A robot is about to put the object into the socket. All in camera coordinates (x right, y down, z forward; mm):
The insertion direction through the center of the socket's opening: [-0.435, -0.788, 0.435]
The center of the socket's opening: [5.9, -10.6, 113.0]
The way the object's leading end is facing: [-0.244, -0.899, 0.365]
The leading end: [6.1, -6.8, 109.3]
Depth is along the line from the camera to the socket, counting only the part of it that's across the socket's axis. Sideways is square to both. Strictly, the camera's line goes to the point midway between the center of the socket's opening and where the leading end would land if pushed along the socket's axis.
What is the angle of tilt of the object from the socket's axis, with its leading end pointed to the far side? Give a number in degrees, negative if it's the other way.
-3
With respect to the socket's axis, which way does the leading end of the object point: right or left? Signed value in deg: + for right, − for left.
13
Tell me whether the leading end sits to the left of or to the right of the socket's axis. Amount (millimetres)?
1.5 mm left
